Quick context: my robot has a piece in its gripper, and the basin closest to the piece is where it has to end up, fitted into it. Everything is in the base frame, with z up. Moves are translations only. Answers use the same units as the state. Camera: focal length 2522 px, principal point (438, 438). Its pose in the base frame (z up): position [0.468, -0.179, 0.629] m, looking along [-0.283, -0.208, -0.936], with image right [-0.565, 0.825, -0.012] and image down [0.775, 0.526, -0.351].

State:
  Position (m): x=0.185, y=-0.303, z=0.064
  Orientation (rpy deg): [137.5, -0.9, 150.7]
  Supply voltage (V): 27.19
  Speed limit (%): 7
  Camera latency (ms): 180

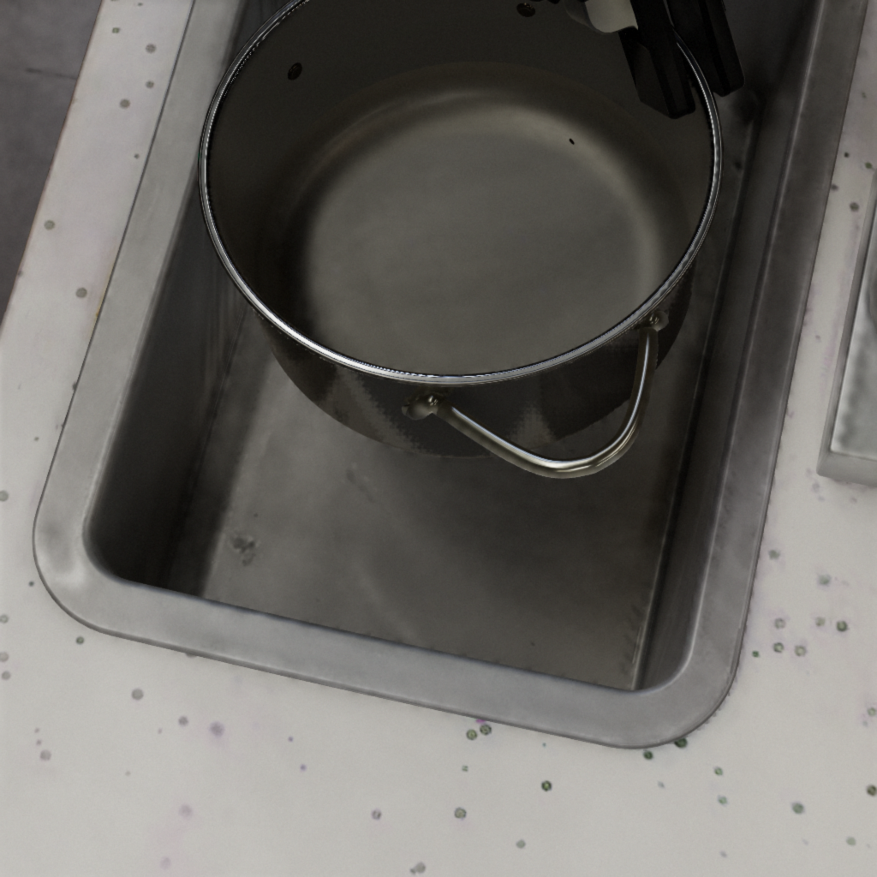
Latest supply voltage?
27.19 V

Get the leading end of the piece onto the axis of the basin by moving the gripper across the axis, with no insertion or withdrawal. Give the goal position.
x=0.176, y=-0.311, z=0.064
